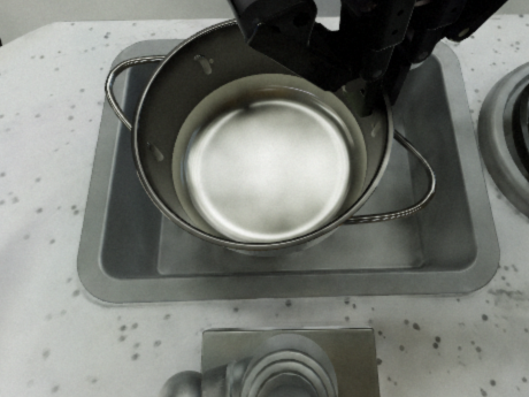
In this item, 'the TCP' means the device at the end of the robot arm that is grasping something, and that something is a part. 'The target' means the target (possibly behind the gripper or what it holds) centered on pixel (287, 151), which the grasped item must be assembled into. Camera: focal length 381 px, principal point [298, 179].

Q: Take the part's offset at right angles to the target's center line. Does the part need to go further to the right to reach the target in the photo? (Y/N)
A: Y
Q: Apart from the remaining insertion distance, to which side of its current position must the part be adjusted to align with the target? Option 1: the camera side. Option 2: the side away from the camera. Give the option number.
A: 2
